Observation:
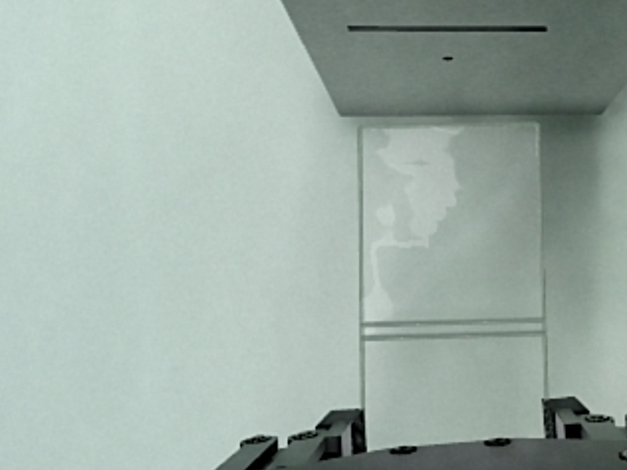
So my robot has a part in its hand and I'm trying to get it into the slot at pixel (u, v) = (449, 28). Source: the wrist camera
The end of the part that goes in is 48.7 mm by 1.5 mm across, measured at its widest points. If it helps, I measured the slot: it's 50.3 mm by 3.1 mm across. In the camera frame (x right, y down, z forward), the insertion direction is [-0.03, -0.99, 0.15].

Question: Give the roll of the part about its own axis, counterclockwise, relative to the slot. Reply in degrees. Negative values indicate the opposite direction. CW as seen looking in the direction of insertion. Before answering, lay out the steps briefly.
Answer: Across its leading end, its midline runs from (358, 124) to (539, 122)
Matched to the slot, that would run from (357, 124) to (539, 122)
So it's rolled about 1° counterclockwise
Answer: 1

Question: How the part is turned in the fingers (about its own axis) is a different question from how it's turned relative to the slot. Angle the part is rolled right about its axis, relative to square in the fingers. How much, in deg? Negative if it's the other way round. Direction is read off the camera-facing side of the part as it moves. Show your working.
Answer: Across its leading end, its midline runs from (358, 124) to (539, 122)
Square in the fingers, that would run from (358, 125) to (539, 122)
So it's rolled about 1° right
Answer: 1

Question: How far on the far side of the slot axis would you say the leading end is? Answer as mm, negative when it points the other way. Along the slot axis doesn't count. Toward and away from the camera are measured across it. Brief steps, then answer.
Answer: Leading end at (449, 123), slot at (449, 28)
Gap along the axis ≈ 20.5 mm
Pushed straight in, it lands at (448, 51)
Its miss has a component of 22.2 px to the far side
Scale that way ≈ 1.59 px/mm
Offset = 22.2 / 1.59 = 14.0 mm
Answer: 14.0

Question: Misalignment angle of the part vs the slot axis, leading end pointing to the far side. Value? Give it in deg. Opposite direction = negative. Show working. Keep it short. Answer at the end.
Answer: If it were straight, the part would be seen about 73° from end-on
It's seen about 78° from end-on
Its back end leans 78 - 73 = 5° to the far side, so its leading end points to the near side
Answer: -5
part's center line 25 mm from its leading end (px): (451, 216)
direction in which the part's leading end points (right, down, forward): [-0.02, -1.00, 0.07]
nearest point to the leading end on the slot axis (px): (450, 107)
